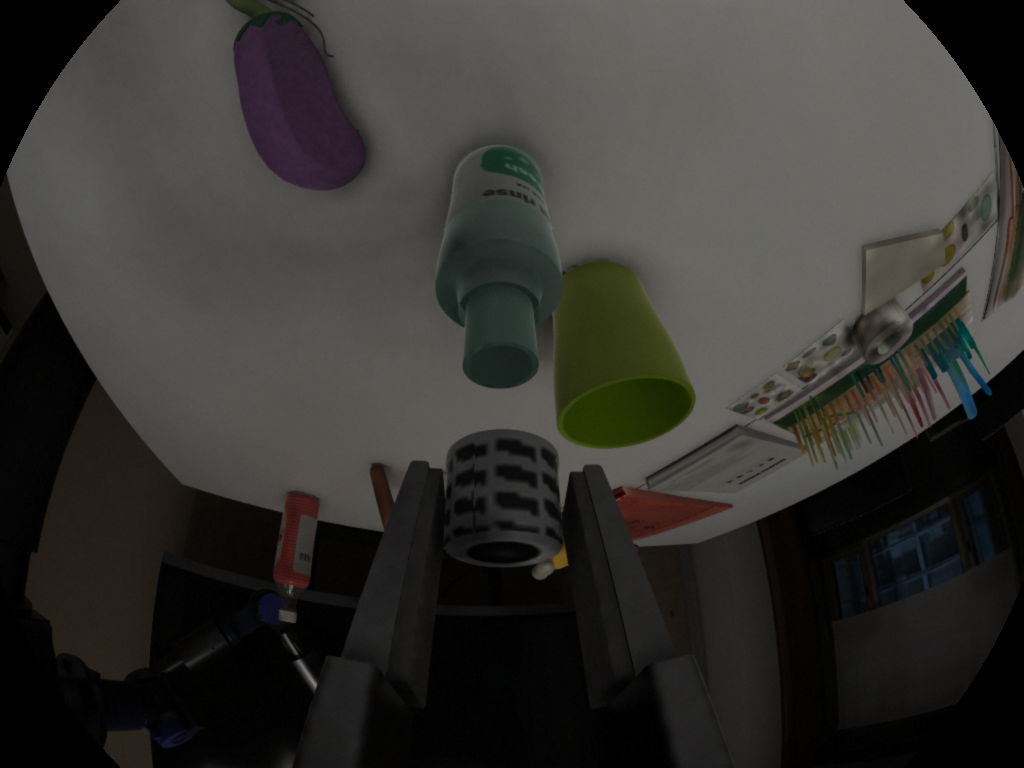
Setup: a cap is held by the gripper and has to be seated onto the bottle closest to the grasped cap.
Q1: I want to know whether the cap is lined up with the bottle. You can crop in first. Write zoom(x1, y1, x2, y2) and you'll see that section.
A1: zoom(360, 280, 670, 590)
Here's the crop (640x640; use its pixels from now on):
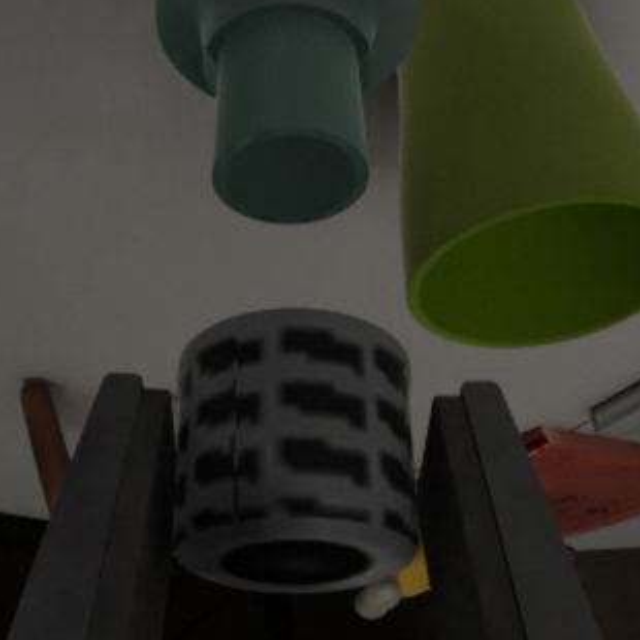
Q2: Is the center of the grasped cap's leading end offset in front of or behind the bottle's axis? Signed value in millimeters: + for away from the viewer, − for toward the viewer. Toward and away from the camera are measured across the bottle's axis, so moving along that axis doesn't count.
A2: 6.8
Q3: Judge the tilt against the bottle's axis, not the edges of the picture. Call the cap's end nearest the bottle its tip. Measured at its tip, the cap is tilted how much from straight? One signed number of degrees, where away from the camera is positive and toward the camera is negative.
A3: +8°
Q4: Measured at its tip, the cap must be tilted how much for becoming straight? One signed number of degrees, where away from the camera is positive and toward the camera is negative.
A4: -8°
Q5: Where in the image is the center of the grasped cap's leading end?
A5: [294, 376]
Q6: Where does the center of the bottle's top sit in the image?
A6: [290, 179]
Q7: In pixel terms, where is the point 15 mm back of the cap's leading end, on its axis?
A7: [295, 493]
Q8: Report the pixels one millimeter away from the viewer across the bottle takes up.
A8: 4.8
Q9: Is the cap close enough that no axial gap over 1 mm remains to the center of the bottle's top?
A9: no
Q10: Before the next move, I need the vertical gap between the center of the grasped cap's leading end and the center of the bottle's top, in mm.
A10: 24.0
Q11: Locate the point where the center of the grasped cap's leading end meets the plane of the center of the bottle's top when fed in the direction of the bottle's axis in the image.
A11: [290, 210]
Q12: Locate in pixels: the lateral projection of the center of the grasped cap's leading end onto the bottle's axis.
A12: [293, 352]
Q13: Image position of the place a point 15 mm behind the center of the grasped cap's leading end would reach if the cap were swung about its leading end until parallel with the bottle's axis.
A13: [297, 499]
